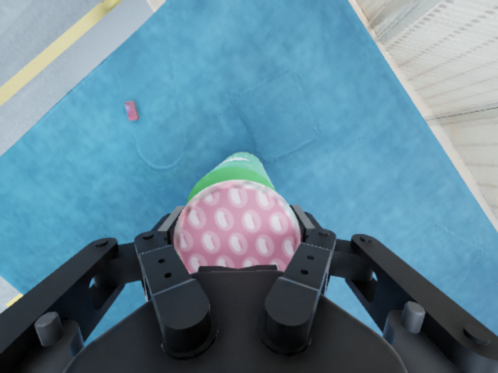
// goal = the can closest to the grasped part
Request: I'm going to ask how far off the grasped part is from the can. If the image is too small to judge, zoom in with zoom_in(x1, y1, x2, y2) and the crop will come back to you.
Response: zoom_in(130, 100, 340, 310)
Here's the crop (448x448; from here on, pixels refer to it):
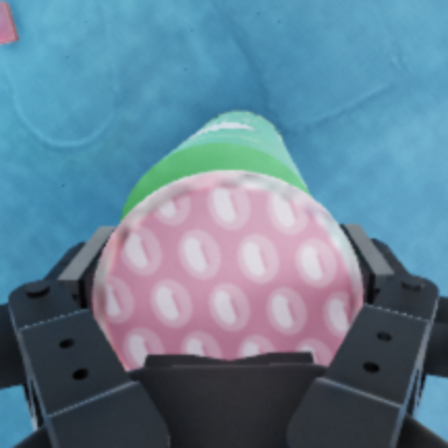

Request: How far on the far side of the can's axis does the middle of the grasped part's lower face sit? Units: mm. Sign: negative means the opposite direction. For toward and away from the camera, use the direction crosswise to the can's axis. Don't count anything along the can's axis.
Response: 4.7

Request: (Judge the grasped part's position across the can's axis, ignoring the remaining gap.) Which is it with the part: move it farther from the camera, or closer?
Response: Move it closer to the camera, 4.7 mm.

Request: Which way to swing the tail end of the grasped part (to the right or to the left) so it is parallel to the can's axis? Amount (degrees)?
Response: 1.6° left

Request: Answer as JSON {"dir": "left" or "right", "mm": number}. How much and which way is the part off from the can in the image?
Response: {"dir": "right", "mm": 4.7}

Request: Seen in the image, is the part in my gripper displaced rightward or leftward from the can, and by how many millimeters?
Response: Rightward, 4.7 mm

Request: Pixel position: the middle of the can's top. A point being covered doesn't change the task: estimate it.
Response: (221,245)

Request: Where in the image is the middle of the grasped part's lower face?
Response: (229,300)

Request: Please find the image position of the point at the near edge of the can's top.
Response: (234,142)

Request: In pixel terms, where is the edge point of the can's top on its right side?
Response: (323,258)

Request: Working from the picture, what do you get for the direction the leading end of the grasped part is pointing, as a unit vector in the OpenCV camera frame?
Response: [-0.04, -0.16, 0.99]

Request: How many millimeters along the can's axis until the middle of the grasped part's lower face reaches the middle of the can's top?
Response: 32.2 mm

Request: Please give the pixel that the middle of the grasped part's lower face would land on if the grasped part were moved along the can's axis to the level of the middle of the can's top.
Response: (233,260)
